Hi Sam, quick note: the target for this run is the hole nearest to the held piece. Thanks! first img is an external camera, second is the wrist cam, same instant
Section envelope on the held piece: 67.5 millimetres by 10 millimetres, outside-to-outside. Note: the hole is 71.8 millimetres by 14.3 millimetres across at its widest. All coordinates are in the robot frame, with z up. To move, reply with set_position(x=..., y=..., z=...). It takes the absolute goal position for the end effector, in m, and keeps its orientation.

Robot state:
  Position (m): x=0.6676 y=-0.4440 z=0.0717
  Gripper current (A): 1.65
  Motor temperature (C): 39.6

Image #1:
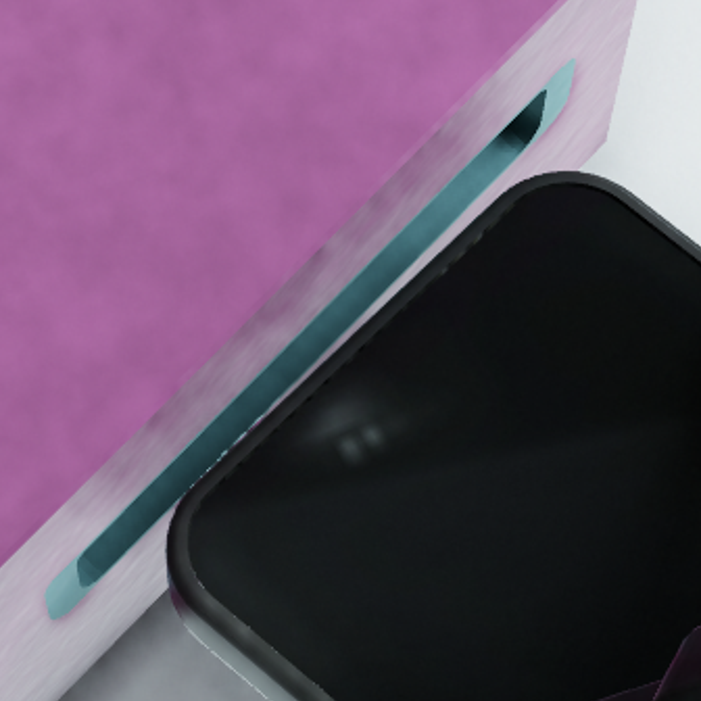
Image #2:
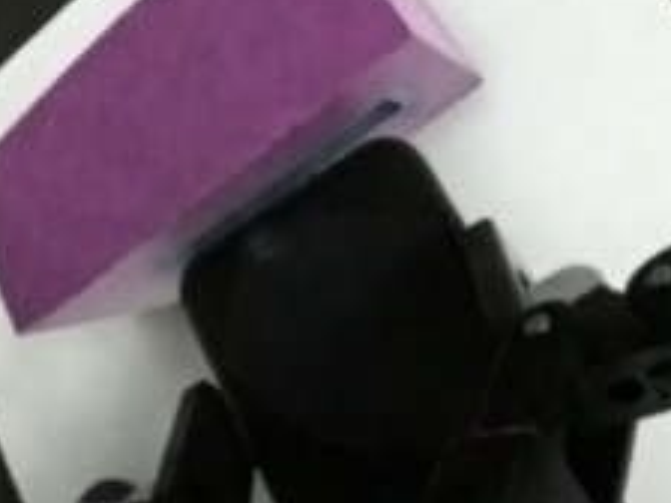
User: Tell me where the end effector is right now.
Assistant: x=0.6676 y=-0.4440 z=0.0717
